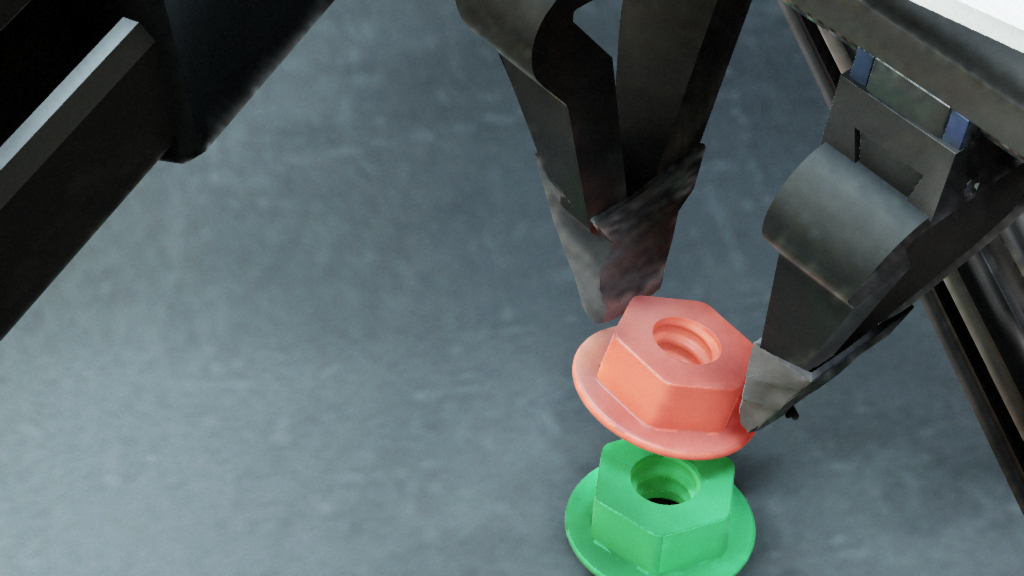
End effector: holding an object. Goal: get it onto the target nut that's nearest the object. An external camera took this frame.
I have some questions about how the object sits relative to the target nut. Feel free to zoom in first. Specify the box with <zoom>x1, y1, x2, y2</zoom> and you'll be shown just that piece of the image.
<zoom>450, 206, 820, 576</zoom>
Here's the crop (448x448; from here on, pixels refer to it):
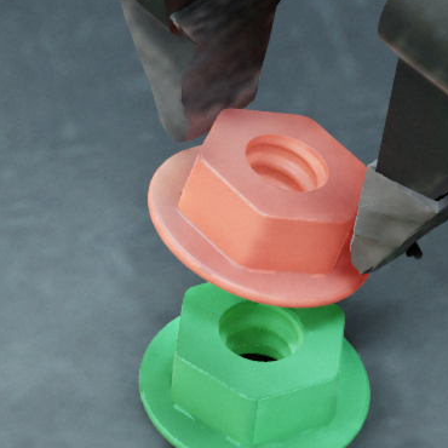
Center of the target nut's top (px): (261, 330)
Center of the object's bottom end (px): (259, 229)
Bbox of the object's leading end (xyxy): [146, 151, 370, 311]

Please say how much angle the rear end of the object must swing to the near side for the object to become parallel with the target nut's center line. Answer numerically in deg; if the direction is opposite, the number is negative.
6

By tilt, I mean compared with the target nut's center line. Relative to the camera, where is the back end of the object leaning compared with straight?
Away from the camera

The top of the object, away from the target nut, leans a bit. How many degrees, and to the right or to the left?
13° to the right
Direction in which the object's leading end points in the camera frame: [-0.27, 0.77, 0.58]

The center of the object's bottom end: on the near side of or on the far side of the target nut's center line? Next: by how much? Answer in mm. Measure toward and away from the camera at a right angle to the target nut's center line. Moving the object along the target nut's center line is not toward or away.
Far side, 9.9 mm

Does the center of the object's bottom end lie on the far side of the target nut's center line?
Yes
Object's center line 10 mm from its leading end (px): (280, 177)
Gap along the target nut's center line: 10.7 mm
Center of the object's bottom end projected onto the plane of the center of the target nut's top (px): (253, 280)
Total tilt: 14°
